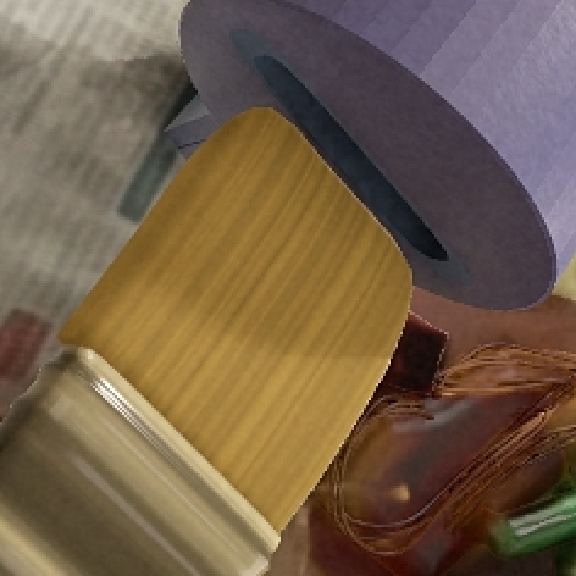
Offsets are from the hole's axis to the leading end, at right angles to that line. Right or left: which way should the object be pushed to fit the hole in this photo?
It should be pushed to the left.

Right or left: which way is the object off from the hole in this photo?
It's off to the right.

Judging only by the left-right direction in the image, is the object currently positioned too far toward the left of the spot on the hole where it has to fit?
No

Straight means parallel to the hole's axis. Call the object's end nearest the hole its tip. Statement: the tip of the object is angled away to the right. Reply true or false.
false

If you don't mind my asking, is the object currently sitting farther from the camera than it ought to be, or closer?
farther

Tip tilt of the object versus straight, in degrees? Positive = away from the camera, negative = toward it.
+7°
